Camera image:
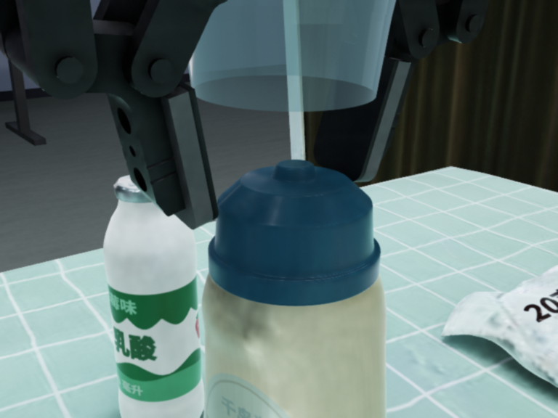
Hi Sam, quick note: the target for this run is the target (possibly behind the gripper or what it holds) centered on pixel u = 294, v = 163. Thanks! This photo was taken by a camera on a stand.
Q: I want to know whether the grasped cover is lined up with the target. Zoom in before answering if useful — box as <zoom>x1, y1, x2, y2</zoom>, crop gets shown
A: <zoom>170, 0, 420, 250</zoom>
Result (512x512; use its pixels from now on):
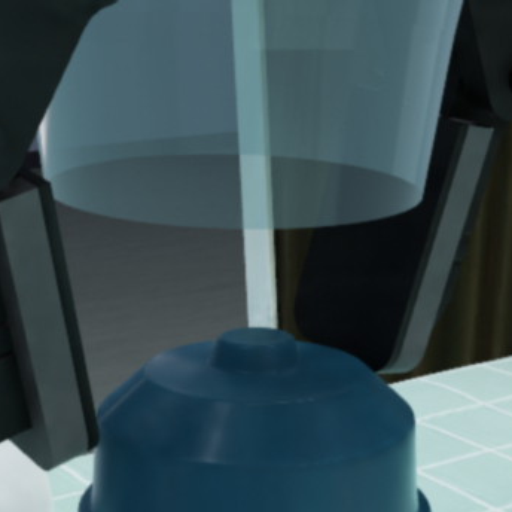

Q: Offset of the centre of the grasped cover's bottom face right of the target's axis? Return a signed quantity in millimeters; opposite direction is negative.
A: -3

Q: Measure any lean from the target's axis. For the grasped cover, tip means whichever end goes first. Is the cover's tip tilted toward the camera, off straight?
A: No.

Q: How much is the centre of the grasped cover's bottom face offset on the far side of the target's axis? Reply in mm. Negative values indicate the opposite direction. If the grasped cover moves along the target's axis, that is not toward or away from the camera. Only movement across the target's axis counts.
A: 0

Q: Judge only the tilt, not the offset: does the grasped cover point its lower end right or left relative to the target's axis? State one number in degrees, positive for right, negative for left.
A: -2

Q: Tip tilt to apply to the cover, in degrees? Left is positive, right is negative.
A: -2°
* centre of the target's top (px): (254, 335)
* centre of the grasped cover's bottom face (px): (233, 187)
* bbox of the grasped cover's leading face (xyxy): [44, 154, 423, 230]
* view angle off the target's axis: 75°
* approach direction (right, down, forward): [0.01, 0.94, 0.33]
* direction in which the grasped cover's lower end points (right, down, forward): [-0.02, 0.93, 0.37]
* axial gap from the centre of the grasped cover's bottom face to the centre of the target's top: 20 mm
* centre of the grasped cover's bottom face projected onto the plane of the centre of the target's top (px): (234, 335)
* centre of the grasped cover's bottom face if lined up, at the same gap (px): (254, 187)
